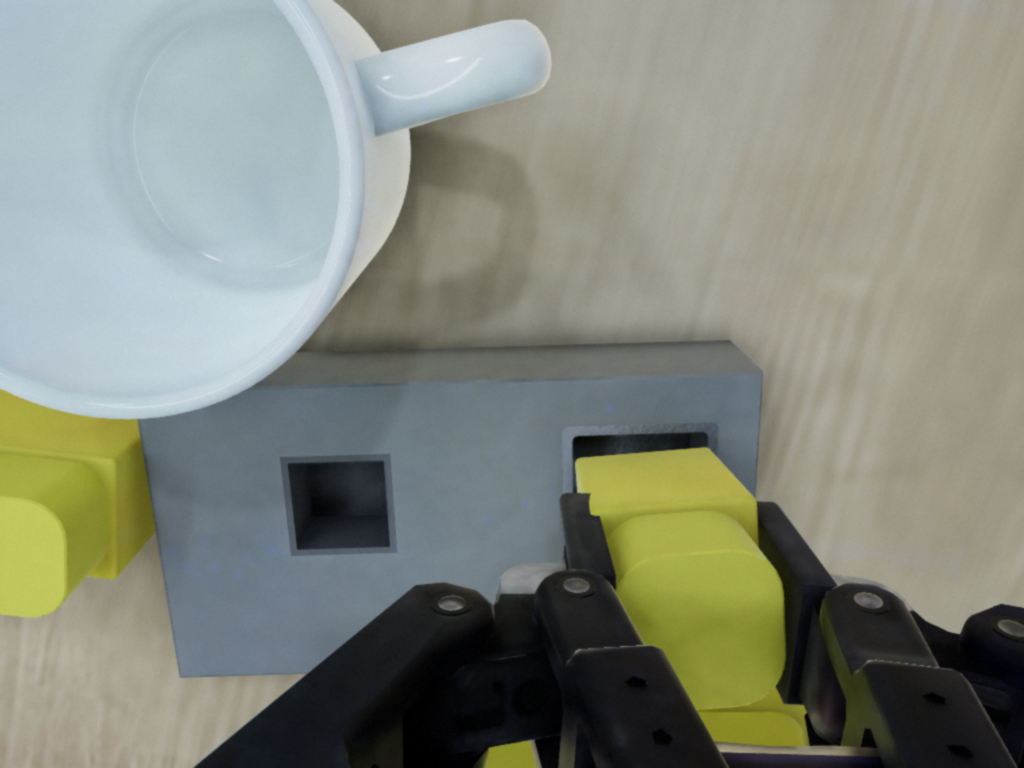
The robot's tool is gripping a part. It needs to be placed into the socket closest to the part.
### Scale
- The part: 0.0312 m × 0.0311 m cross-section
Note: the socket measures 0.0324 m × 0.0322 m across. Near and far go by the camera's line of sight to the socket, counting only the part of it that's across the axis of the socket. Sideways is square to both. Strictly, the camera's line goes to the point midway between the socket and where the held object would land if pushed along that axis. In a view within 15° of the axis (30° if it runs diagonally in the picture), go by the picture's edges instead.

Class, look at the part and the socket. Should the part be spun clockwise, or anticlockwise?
clockwise
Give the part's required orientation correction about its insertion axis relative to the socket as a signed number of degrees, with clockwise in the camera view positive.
3°
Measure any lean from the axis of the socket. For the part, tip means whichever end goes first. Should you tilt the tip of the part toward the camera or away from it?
toward
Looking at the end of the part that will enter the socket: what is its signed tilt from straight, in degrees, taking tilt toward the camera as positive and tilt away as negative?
-7°
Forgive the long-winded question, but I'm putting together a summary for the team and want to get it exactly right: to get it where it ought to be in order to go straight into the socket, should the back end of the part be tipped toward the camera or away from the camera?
Away
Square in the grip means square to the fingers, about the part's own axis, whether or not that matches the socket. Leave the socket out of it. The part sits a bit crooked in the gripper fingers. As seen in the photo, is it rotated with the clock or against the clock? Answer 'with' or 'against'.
against
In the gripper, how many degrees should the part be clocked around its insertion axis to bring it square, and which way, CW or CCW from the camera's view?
7° CW
